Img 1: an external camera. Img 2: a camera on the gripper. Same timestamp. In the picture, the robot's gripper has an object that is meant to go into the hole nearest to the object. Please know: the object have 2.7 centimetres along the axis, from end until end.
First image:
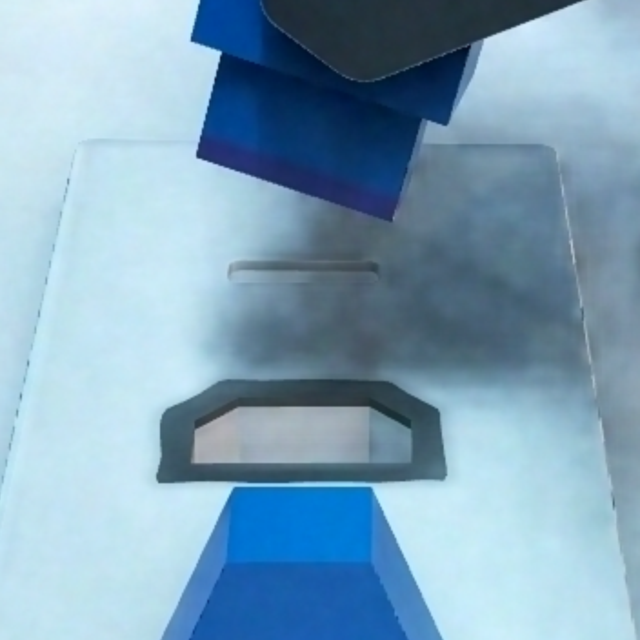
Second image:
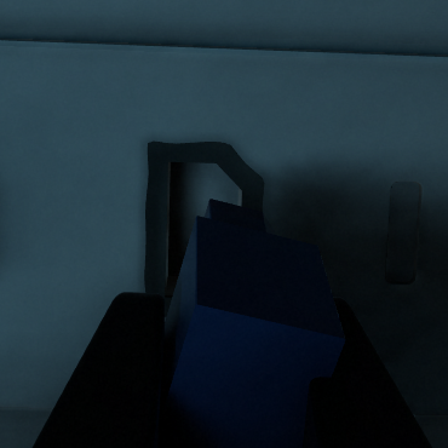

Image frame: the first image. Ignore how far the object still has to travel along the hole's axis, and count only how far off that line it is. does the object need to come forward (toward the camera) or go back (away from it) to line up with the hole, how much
forward, 2.1 mm
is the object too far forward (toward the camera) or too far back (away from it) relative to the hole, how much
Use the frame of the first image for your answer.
too far back, 2.1 mm
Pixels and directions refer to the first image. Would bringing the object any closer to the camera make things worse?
No
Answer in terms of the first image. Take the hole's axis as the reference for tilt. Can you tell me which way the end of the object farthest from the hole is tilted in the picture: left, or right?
Right
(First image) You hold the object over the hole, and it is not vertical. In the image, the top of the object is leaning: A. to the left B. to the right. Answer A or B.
B
